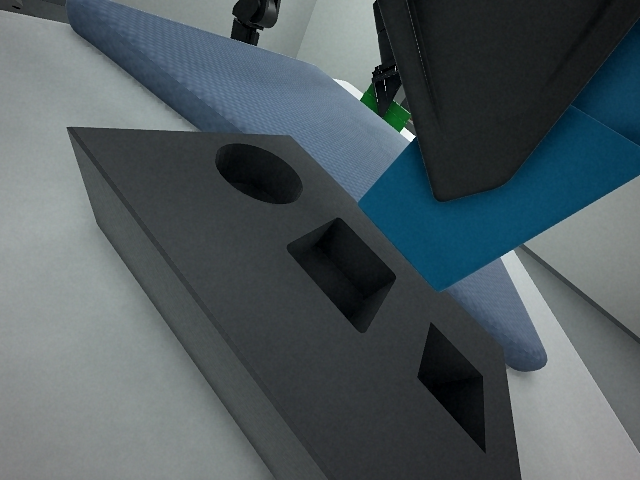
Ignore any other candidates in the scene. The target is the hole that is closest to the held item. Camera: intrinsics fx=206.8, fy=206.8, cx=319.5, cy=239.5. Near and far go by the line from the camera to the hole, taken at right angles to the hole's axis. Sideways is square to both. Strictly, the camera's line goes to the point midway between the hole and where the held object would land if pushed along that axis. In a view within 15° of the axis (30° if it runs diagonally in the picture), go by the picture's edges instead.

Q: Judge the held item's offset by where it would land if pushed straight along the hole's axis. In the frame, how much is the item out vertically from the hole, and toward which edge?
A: 6 mm, toward the bottom edge
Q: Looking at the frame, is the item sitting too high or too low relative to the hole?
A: Too low
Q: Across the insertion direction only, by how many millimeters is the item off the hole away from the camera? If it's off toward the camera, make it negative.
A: +5 mm
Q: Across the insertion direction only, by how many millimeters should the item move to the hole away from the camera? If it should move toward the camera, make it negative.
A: -5 mm
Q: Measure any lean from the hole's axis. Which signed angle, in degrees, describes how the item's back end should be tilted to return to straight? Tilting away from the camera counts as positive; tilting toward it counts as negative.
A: -5°
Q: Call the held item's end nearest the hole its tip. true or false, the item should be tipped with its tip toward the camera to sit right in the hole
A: false
